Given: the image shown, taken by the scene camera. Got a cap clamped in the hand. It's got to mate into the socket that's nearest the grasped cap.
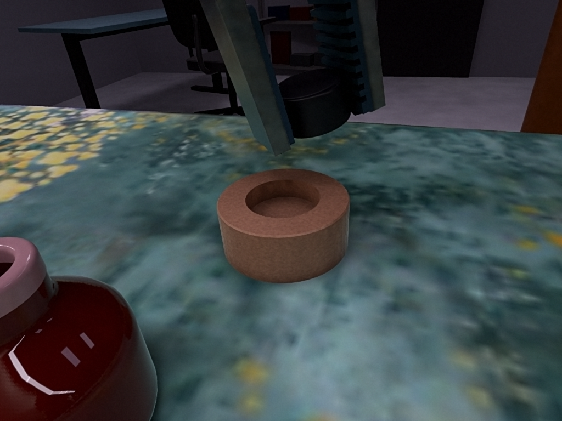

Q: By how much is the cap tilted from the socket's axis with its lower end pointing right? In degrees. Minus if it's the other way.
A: 12

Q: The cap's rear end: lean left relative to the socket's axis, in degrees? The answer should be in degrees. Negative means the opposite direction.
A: 12

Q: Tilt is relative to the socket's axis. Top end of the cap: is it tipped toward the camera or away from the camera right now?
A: toward

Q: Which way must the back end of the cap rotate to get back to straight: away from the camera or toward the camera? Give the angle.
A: Away from the camera, 7°

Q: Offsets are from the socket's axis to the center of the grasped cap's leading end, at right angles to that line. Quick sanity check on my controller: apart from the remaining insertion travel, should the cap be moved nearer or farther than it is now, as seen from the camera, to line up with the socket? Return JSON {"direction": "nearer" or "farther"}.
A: {"direction": "nearer"}

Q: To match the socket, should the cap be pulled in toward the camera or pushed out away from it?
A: Pulled in
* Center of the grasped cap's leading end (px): (314, 120)
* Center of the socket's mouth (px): (282, 197)
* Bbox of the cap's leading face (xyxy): [280, 103, 351, 139]
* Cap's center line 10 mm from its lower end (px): (308, 93)
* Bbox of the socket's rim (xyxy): [245, 179, 320, 217]
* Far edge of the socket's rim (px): (283, 179)
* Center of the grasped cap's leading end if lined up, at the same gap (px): (278, 128)
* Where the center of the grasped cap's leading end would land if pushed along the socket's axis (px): (315, 187)
